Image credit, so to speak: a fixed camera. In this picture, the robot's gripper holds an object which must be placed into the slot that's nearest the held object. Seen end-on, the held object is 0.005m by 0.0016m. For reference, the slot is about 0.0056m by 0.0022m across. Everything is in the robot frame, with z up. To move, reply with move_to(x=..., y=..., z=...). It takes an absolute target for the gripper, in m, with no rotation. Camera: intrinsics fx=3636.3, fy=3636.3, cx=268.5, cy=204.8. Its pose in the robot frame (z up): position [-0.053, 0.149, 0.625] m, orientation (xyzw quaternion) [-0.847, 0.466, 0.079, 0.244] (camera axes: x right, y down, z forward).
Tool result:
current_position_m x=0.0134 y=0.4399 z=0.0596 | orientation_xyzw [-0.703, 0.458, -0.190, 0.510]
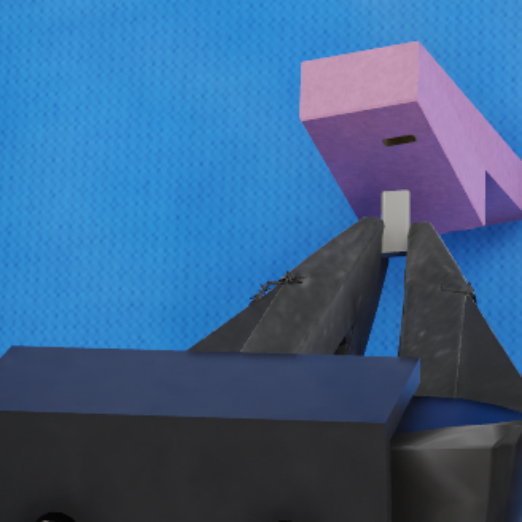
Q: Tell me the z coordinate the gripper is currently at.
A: 0.0596 m

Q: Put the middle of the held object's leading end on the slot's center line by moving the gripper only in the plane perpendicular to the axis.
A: move_to(x=0.0155, y=0.4388, z=0.0637)

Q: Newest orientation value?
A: [-0.703, 0.458, -0.190, 0.510]
